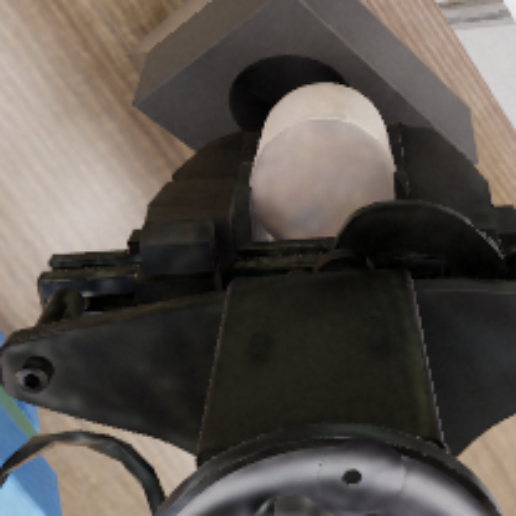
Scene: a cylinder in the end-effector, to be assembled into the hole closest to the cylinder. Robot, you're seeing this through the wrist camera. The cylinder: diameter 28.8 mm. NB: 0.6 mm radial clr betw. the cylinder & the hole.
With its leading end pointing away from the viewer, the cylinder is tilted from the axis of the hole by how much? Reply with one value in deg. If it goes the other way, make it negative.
+27
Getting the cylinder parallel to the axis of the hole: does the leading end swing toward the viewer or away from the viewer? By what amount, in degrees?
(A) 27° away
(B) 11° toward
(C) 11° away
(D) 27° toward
D
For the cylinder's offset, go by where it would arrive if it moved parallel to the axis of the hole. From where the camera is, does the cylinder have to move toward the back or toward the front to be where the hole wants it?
front
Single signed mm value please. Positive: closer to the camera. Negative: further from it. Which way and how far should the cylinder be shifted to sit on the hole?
1.2
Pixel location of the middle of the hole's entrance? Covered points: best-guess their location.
[291, 104]
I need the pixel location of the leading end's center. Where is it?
[324, 143]
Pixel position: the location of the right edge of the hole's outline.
[353, 108]
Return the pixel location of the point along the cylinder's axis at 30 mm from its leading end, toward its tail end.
[323, 188]
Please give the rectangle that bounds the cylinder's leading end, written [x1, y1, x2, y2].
[262, 82, 387, 202]
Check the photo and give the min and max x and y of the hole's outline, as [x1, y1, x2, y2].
[228, 55, 353, 149]
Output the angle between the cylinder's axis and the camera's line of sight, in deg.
17°
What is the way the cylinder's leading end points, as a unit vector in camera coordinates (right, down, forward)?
[0.02, -0.23, 0.97]
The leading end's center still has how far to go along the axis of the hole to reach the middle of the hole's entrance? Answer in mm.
11.4 mm
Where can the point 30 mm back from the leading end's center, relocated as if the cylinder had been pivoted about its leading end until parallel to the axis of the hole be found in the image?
[320, 246]
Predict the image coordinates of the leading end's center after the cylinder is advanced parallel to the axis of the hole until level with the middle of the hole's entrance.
[325, 110]
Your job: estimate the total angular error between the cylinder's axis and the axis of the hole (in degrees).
27°
